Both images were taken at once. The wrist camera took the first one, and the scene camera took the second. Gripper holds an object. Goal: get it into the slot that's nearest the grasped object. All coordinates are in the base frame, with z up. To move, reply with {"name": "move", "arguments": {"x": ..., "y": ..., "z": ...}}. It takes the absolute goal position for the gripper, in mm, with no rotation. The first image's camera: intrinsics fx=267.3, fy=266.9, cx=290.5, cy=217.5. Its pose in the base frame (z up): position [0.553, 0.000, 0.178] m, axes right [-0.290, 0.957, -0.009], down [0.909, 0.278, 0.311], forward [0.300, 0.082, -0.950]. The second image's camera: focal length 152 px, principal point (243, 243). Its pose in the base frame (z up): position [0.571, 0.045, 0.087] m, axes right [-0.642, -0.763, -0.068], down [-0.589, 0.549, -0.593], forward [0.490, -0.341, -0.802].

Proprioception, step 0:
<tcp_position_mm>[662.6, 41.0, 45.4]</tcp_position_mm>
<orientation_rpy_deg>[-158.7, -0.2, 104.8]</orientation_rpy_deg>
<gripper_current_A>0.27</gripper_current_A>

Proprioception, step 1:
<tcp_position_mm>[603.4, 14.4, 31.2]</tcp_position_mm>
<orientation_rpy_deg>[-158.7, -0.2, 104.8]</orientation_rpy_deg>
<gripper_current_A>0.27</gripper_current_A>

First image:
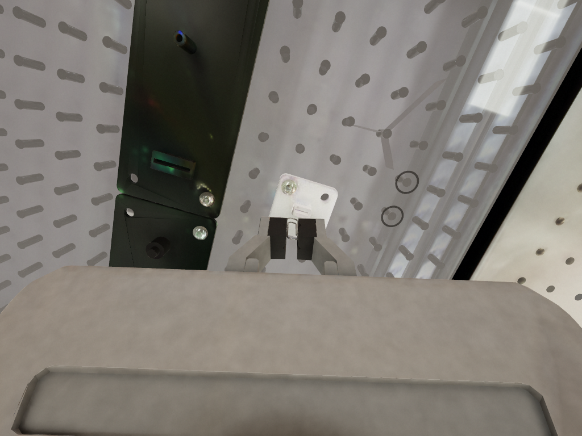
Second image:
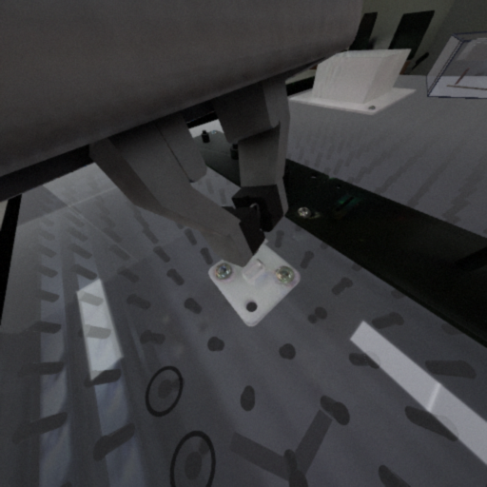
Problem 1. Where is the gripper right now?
[603.4, 14.4, 31.2]
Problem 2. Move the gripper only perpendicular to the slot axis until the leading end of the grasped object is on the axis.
{"name": "move", "arguments": {"x": 599.0, "y": 19.4, "z": 31.2}}
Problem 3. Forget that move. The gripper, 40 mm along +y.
{"name": "move", "arguments": {"x": 603.4, "y": 54.4, "z": 31.2}}
